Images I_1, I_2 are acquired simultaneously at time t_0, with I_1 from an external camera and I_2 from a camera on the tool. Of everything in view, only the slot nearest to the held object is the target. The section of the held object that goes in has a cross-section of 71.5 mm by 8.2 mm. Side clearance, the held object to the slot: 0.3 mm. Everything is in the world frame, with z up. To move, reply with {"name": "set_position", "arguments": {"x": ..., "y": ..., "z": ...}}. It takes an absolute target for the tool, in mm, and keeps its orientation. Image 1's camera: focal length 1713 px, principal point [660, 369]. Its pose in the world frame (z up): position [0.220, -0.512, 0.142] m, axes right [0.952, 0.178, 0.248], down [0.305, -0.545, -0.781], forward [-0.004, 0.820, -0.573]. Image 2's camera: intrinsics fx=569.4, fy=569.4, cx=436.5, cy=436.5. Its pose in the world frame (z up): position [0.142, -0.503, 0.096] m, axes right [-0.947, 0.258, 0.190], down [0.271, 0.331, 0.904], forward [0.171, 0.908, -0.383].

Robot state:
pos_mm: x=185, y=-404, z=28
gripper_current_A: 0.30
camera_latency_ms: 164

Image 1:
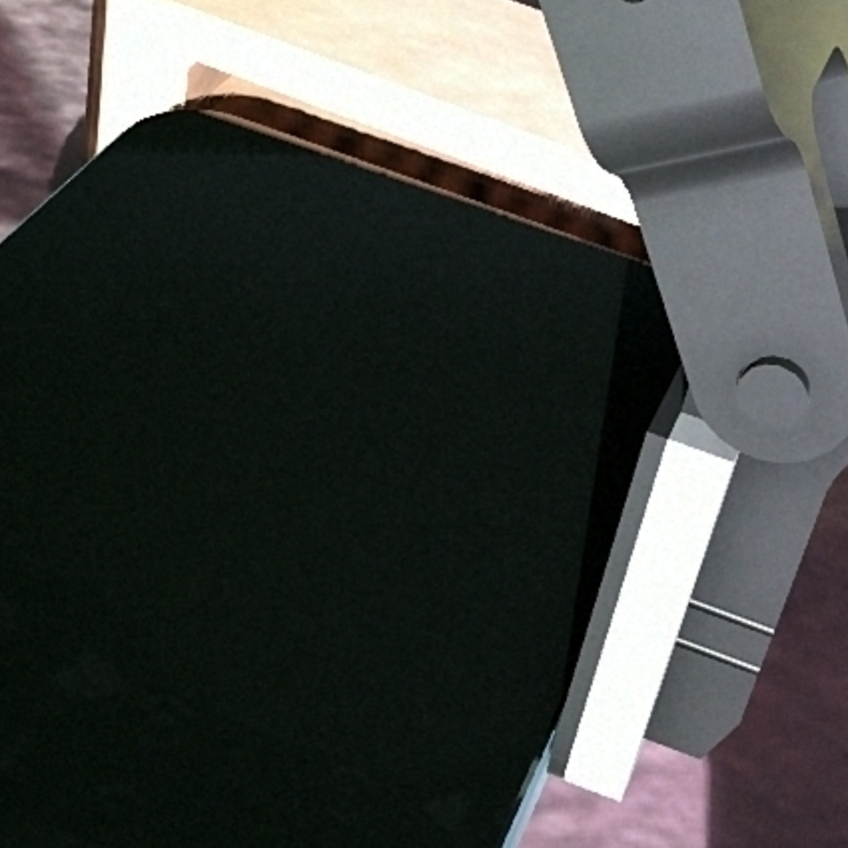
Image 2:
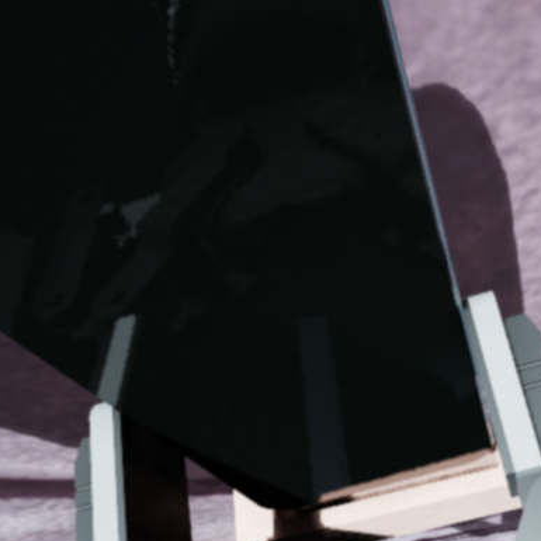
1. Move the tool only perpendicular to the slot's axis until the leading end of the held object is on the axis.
{"name": "set_position", "arguments": {"x": 185, "y": -404, "z": 28}}

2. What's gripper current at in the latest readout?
0.30 A
